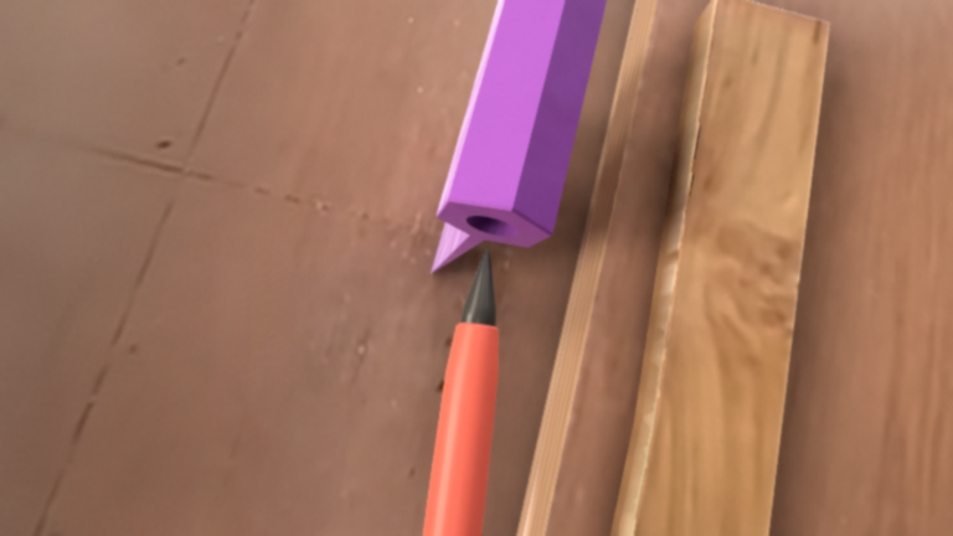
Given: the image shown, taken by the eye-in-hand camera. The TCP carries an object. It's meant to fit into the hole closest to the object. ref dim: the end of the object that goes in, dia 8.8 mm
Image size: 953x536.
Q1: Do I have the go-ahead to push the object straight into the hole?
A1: Not yet. Swing the object's rear end 7° to the left, pivoting on its leading end. Shift the object 2.5 mm further from the camera. Then slide it straight in.
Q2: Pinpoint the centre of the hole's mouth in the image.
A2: (491, 226)
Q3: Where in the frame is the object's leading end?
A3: (487, 249)
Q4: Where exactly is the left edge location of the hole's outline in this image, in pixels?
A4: (465, 219)
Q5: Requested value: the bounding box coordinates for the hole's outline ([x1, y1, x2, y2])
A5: [466, 216, 517, 236]
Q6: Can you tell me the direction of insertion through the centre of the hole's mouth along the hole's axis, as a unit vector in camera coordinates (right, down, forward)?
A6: [0.25, -0.95, 0.21]
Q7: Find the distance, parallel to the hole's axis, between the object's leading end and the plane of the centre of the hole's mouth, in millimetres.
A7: 5.0 mm
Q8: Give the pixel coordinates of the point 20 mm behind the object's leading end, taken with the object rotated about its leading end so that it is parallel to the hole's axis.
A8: (458, 361)
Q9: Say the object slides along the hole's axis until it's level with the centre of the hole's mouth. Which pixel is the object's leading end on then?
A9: (494, 222)
